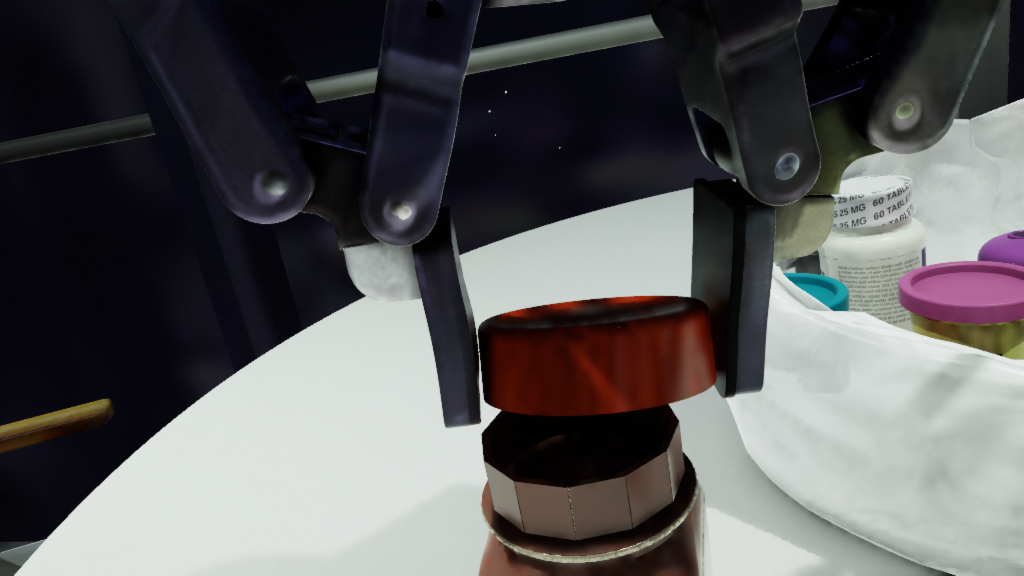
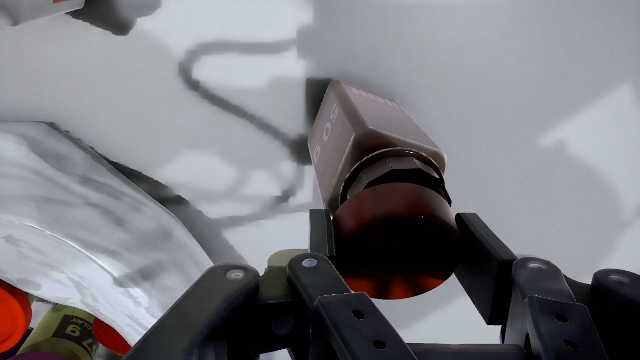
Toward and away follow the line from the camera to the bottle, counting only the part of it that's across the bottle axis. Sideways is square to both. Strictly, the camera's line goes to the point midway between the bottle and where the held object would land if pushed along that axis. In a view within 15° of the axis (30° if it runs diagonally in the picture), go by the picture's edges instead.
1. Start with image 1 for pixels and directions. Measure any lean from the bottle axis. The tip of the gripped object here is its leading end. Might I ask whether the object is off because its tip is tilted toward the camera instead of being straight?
Yes
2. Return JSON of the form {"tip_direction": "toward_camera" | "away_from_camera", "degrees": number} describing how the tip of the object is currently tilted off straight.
{"tip_direction": "toward_camera", "degrees": 13.0}
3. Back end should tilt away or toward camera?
toward
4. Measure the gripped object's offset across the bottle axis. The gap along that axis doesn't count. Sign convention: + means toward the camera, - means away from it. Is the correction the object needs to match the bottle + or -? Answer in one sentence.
The correction is +.
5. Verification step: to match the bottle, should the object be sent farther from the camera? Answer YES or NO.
NO
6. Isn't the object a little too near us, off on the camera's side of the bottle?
No
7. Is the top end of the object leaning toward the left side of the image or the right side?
Right side
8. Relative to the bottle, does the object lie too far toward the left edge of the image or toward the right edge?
It lies too far toward the right edge.
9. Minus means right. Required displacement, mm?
5.2 mm
